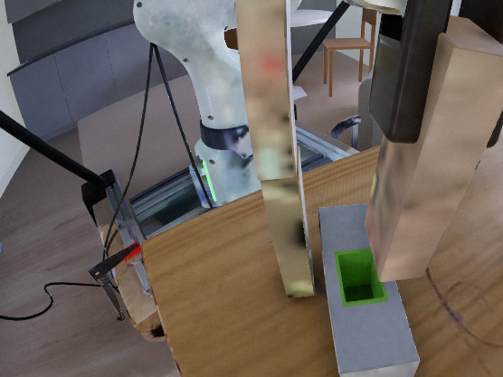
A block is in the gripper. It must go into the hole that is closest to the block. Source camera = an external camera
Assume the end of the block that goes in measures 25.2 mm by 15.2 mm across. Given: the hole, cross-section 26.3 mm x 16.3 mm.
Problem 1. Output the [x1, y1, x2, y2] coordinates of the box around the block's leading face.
[363, 219, 423, 283]
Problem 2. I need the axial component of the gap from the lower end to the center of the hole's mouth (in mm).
30.7 mm
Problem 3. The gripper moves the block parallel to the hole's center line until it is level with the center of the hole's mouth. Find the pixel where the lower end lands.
(385, 299)
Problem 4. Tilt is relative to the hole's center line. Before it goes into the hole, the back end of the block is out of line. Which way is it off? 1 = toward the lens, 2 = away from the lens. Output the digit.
1
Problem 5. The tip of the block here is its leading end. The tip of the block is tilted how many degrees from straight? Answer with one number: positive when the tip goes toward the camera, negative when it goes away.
-7°
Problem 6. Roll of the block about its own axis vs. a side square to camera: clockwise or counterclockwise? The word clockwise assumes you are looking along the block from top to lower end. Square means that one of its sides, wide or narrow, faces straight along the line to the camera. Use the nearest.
counterclockwise
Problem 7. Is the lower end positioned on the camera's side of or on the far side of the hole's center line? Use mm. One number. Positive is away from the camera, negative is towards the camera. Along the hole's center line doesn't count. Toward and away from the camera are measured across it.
-12.0
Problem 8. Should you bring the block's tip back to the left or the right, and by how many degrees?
The right, 6°
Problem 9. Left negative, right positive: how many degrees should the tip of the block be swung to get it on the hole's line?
6°
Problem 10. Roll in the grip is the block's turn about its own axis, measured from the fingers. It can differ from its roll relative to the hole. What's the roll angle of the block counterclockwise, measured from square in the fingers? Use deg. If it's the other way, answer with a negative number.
2
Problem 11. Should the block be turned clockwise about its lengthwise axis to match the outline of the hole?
yes
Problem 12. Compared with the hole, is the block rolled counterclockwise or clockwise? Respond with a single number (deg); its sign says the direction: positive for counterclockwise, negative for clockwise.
2
